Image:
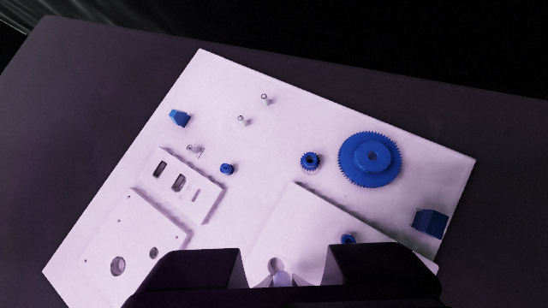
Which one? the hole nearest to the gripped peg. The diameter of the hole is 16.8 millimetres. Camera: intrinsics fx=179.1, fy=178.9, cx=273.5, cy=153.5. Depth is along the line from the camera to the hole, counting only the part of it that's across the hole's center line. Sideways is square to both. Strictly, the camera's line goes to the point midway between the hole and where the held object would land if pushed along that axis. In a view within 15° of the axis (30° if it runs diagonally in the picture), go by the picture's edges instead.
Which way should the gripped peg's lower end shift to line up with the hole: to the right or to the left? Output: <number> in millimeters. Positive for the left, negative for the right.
10.1

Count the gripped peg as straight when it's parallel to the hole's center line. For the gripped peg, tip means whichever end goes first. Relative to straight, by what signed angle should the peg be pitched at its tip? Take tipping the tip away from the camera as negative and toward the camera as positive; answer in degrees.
+11.2°

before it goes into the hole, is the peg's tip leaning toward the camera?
no

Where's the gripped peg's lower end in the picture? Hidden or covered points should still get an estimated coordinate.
(282, 281)

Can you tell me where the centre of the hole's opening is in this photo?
(275, 266)

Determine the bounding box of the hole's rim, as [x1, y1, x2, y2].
[267, 257, 284, 276]

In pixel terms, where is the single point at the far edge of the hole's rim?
(272, 275)

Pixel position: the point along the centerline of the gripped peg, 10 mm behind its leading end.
(282, 284)

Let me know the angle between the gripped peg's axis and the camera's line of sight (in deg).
13.0°

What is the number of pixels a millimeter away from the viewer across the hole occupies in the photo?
1.1

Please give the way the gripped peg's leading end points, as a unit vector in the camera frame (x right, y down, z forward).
[0.03, 0.38, 0.92]

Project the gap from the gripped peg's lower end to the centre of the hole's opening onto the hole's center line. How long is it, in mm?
Hard to tell from this far: roughly 6 to 29 mm. A closer look would settle it.

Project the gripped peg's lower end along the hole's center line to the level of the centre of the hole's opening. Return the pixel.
(285, 270)
